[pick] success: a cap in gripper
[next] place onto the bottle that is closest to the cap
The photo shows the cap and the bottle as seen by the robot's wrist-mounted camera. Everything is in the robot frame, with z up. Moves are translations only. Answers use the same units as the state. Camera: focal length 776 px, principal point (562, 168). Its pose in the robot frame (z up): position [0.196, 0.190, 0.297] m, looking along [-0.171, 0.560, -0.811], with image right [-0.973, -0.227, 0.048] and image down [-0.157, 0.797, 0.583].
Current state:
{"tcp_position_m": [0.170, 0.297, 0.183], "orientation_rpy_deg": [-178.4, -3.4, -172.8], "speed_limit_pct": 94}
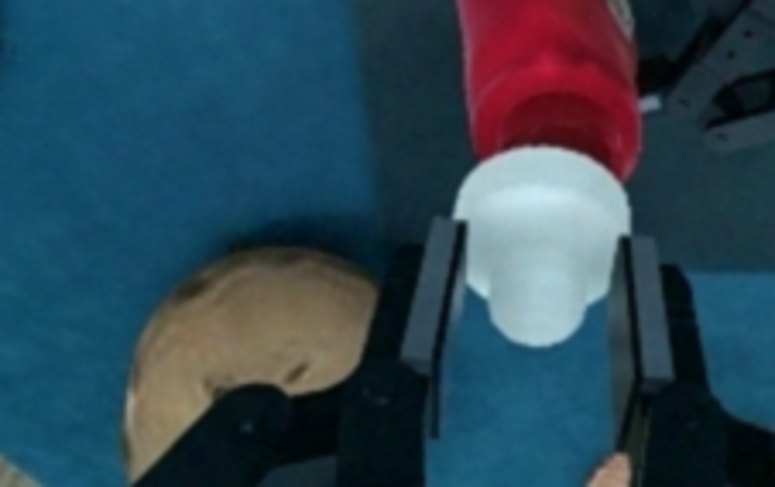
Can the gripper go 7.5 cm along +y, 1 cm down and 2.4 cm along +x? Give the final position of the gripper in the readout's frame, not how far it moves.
[0.194, 0.372, 0.173]
